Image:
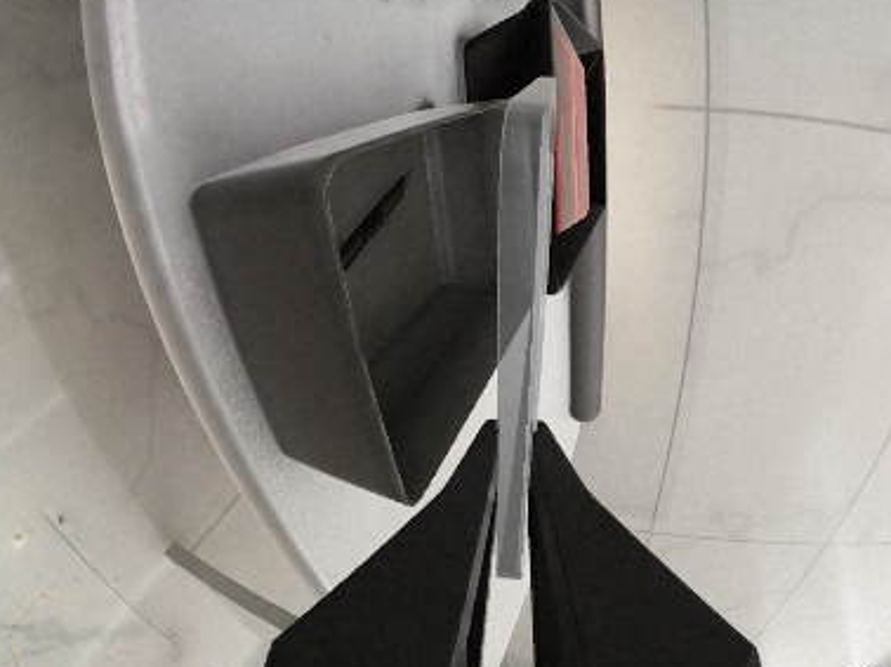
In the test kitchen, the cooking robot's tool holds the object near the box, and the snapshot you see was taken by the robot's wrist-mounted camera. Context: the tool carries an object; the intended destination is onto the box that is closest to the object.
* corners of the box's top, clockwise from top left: (314, 161), (526, 95), (538, 295), (410, 520)
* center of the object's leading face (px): (526, 264)

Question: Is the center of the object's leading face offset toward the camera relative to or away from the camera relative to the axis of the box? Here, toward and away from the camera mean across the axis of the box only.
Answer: toward

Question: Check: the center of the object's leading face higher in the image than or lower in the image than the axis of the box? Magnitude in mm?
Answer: lower, 1 mm
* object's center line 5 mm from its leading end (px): (538, 264)
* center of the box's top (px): (479, 259)
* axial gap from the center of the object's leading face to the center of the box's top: 30 mm

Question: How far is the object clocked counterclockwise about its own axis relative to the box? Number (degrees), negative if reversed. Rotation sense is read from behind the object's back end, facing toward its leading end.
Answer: 0
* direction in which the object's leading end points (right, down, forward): [-0.99, -0.06, 0.09]

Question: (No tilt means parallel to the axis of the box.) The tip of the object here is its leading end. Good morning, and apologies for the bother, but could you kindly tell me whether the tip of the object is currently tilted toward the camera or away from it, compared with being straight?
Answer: Toward
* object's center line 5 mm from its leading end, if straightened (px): (538, 264)

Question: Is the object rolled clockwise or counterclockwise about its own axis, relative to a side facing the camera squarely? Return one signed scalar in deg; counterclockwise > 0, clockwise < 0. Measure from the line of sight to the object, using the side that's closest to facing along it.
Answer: 24
